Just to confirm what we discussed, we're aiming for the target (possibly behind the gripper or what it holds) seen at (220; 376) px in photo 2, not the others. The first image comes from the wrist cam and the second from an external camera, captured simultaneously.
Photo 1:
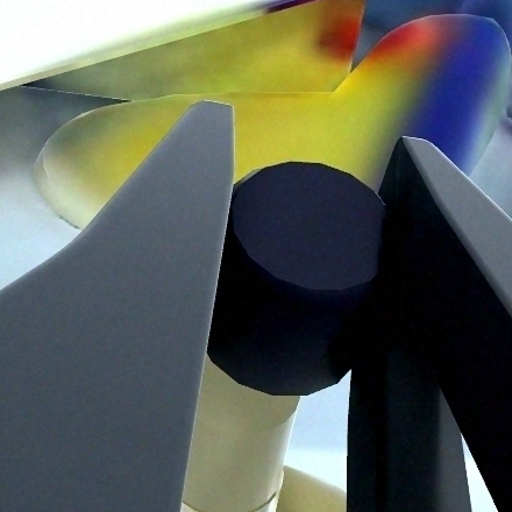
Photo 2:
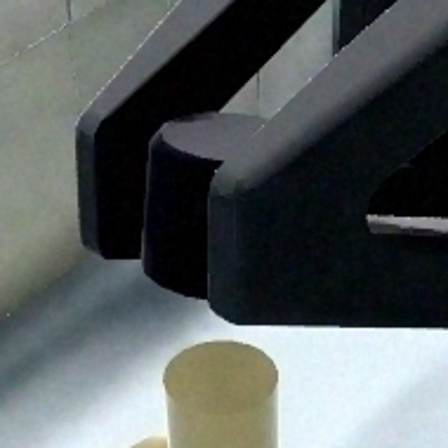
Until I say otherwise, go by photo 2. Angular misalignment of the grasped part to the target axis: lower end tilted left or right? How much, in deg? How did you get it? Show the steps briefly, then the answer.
Lower end at (218, 271)
10 mm back along its center line: (227, 176)
If it were straight, that would be at (213, 185)
The difference has a component of 14.2 px right
At about 10.74 px/mm, that's 14.2 / 10.74 = 1.3 mm
Its tail end leans asin(1.3 / 10) = 7° that way, so its lower end points left
So: Left, 7°
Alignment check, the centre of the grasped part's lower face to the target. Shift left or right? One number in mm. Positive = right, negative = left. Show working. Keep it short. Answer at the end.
Lower end at (218, 271), target at (220, 376)
Gap along the axis ≈ 10.7 mm
Pushed straight on, it lands at (222, 355)
Its miss has a component of 3.3 px right
Scale that way ≈ 9.96 px/mm
Offset = 3.3 / 9.96 = 0.3 mm
So: -0.3
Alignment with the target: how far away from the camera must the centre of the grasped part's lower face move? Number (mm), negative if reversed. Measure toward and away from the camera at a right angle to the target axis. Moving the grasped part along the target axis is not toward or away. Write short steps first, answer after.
Photo 2: lower end at (218, 271), target at (220, 376)
Photo 1: lower end at (280, 324), target at (240, 387)
Let g be the gap along the axis, d the offset away from photo 2's camera, and s the offset to the right in photo 2
s ≈ 0.3 mm
In photo 2 it looks 10.2 mm out along the axis: 0.76 g + 0.65 d = 10.2
In photo 1 it looks 5.9 mm out along the axis: 0.71 g - 0.44 d - 0.55 s = 5.9
Solving: g = 10.6 mm, d = 3.3 mm
So: -3.3
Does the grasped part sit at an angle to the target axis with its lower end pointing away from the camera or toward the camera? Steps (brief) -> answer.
Lower end at (218, 271)
10 mm back along its center line: (227, 176)
If it were straight, that would be at (213, 185)
The difference has a component of 10.8 px away from the camera
At about 5.83 px/mm, that's 10.8 / 5.83 = 1.9 mm
Its tail end leans asin(1.9 / 10) = 11° that way, so its lower end points toward the camera
So: Toward
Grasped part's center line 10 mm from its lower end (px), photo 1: (304, 253)
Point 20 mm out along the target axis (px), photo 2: (211, 211)
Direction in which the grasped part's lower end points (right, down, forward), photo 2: [-0.04, 0.89, 0.45]
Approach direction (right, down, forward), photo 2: [0.10, 0.79, 0.61]
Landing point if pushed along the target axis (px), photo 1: (261, 409)
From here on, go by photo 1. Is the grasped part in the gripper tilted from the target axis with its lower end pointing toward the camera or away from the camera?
Away
